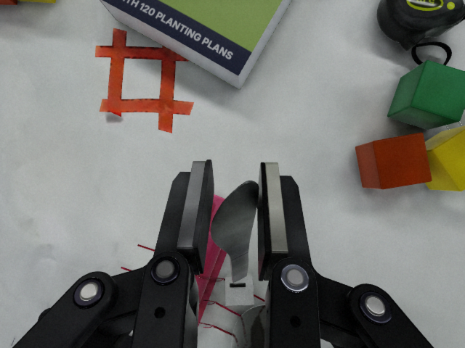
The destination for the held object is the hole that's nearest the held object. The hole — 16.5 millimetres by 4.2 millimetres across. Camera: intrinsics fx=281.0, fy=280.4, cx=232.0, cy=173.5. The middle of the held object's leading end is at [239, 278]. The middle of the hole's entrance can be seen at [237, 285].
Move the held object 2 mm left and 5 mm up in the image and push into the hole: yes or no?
No. That move goes the wrong way. Tilt the held object's tail end 2.2° down in the image, pivoting on its leading end. Twist it 24.3° clockwise, as seen from its tail end. Move the held object 2 mm left and 5 mm down in the image. Then slide it straight in.

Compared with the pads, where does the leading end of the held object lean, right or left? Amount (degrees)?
Right, 1.0°

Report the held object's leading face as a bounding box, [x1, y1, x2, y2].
[233, 273, 245, 282]

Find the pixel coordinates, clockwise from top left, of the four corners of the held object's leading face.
[233, 279], [244, 273], [245, 276], [234, 282]

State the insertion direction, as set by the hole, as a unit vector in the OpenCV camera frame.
[0.02, 0.42, 0.91]

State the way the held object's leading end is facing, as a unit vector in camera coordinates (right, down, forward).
[0.03, 0.46, 0.89]

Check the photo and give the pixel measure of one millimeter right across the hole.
1.0

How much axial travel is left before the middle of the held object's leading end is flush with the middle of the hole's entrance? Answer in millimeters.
Can't tell exactly from nearly end-on: probably 0 to 29 mm. A look from the side would settle it.

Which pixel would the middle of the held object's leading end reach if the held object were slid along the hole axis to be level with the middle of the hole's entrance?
[239, 279]
